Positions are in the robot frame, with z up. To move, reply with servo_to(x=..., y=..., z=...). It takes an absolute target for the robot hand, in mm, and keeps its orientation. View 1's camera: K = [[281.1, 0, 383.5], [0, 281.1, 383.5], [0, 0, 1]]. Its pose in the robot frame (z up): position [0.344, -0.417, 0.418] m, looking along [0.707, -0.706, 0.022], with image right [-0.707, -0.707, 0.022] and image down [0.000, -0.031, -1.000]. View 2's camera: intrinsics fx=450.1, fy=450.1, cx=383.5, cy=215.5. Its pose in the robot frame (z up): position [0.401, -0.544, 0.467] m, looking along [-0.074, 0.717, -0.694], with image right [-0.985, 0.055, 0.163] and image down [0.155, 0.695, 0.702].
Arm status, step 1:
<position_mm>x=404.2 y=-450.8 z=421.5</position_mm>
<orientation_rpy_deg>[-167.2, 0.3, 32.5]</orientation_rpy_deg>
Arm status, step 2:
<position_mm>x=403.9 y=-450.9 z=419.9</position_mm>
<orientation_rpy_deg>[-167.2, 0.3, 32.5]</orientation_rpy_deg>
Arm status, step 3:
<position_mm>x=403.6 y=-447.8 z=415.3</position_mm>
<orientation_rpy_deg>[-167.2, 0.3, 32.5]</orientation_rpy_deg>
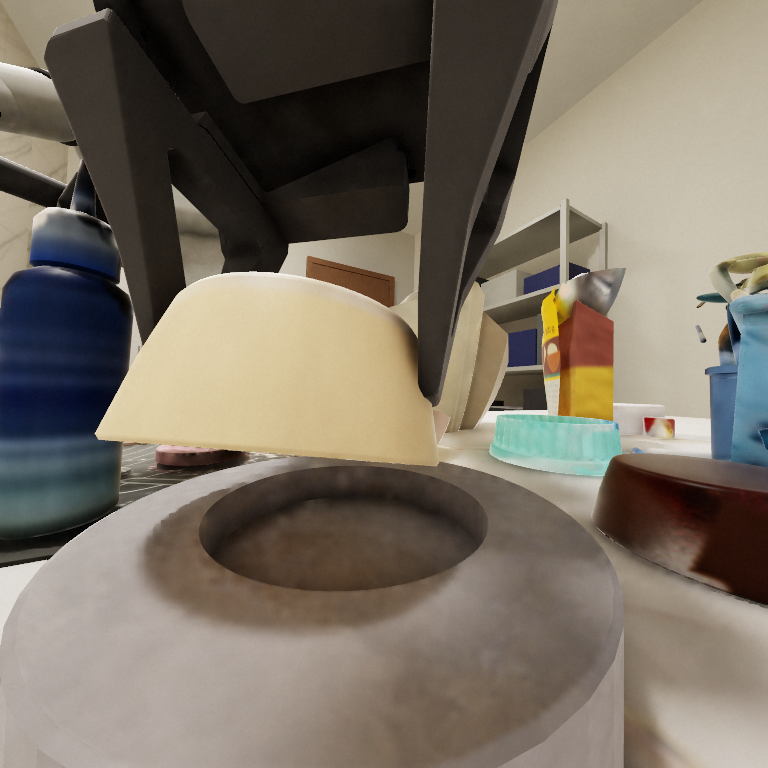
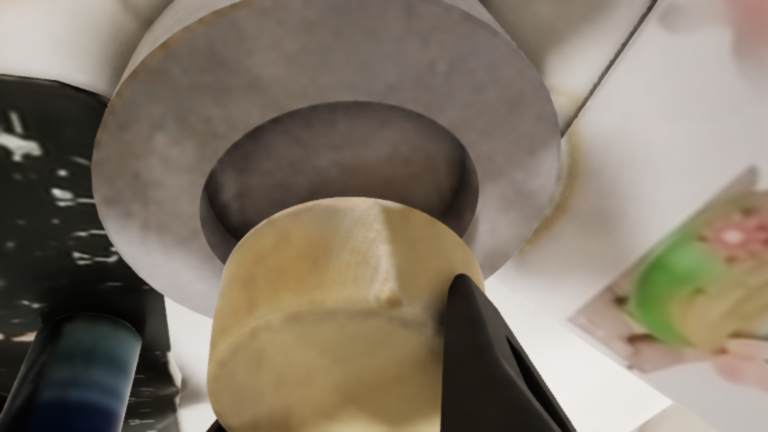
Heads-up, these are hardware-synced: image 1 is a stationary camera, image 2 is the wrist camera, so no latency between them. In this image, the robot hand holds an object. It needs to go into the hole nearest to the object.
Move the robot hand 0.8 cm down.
servo_to(x=403.6, y=-447.8, z=407.3)

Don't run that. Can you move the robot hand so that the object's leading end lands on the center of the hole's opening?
servo_to(x=402.3, y=-464.1, z=401.3)

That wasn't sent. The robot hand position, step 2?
x=403.9 y=-450.9 z=419.9
